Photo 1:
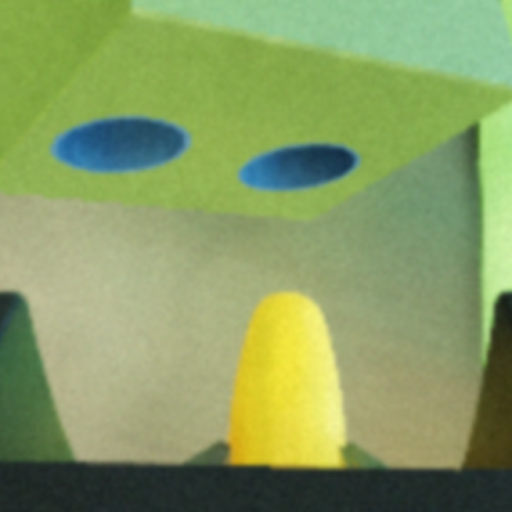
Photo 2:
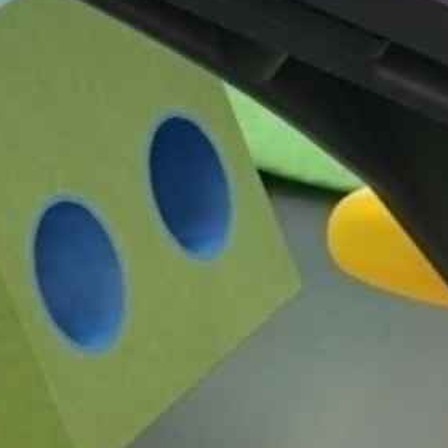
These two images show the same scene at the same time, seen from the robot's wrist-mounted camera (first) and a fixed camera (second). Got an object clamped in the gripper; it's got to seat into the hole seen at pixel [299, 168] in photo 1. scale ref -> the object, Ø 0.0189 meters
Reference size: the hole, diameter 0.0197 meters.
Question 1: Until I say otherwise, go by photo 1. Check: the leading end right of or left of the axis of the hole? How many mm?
left, 5 mm
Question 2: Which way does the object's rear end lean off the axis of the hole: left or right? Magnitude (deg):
left, 9°
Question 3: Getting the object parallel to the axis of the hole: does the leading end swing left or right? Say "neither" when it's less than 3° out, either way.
left
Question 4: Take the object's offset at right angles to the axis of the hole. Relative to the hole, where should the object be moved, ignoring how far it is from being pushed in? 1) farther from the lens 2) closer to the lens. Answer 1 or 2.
2
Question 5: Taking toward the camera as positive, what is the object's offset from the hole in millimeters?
-11 mm
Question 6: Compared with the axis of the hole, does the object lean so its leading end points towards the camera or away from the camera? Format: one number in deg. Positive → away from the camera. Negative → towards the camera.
-14
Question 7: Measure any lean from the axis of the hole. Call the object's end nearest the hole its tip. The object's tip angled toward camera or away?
toward
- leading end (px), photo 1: (287, 292)
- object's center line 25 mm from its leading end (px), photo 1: (286, 458)
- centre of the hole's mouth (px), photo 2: (190, 185)
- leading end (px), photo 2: (332, 231)
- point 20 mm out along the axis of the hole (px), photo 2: (310, 154)
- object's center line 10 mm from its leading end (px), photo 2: (398, 236)
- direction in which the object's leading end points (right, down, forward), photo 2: [-0.93, -0.08, 0.35]
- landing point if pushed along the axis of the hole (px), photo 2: (229, 257)
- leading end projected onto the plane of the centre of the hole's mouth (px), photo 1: (274, 194)
